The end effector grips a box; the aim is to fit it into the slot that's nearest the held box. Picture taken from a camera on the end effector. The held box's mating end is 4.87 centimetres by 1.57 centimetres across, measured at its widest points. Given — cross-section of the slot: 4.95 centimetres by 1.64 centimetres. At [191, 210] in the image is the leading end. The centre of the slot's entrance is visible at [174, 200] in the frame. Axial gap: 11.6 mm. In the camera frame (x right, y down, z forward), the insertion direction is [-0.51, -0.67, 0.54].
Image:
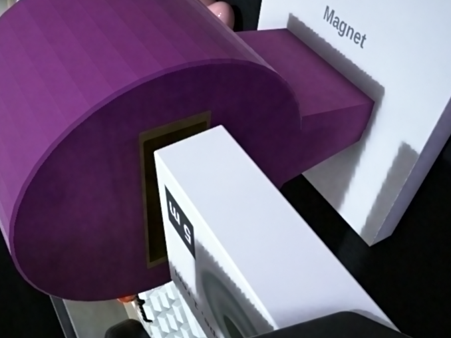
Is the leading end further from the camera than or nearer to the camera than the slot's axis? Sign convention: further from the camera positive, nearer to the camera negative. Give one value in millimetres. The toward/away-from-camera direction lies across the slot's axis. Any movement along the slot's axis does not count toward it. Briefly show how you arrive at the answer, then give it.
Leading end at [191, 210], slot at [174, 200]
Gap along the axis ≈ 11.6 mm
Pushed straight in, it lands at [169, 178]
Its miss has a component of 21.1 px nearer to the camera
Scale that way ≈ 2.26 px/mm
Offset = 21.1 / 2.26 = 9.3 mm
So: -9.3
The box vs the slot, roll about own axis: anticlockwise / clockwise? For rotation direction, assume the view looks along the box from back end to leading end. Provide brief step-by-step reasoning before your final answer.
Across its leading end, its midline runs from [162, 224] to [219, 197]
Matched to the slot, that would run from [162, 222] to [219, 199]
So it's rolled about 4° anticlockwise
So: anticlockwise
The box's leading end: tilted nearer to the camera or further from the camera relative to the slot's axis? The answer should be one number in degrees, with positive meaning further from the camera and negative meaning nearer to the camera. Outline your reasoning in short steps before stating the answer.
Leading end at [191, 210]
30 mm back along its center line: [262, 313]
If it were straight, that would be at [263, 313]
The difference has a component of 0.6 px nearer to the camera
At about 1.57 px/mm, that's 0.6 / 1.57 = 0.4 mm
Its back end leans asin(0.4 / 30) = 1° that way, so its leading end points further from the camera
So: 1
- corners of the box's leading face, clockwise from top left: [152, 150], [221, 123], [218, 252], [168, 277]
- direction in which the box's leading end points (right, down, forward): [-0.50, -0.66, 0.55]
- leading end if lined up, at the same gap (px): [195, 231]
